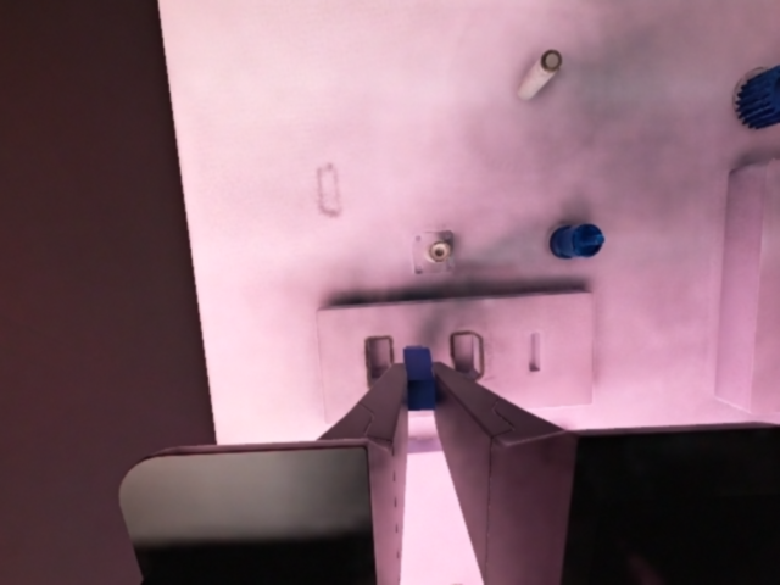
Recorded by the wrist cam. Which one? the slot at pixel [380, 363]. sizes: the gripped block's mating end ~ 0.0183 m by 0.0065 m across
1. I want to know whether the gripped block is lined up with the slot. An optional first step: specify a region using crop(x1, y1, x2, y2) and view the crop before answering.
crop(330, 280, 490, 440)
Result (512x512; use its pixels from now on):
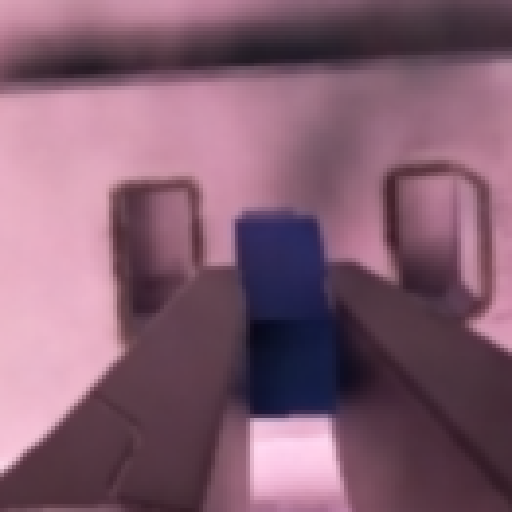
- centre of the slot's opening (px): [159, 267]
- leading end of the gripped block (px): [269, 282]
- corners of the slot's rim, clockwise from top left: [120, 192], [189, 187], [198, 341], [131, 346]
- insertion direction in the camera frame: [-0.04, -0.11, 0.99]
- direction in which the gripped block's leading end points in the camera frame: [0.00, -0.07, 1.00]
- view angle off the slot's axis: 19°
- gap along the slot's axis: 7.4 mm
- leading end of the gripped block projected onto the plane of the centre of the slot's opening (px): [263, 262]
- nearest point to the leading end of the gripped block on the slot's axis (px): [160, 288]

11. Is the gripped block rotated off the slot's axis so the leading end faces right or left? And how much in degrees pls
right, 1°

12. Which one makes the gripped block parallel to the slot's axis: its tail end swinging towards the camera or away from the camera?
away

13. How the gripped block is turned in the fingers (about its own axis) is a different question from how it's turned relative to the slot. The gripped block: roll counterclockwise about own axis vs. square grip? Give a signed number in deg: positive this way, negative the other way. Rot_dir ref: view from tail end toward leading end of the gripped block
-1
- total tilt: 3°
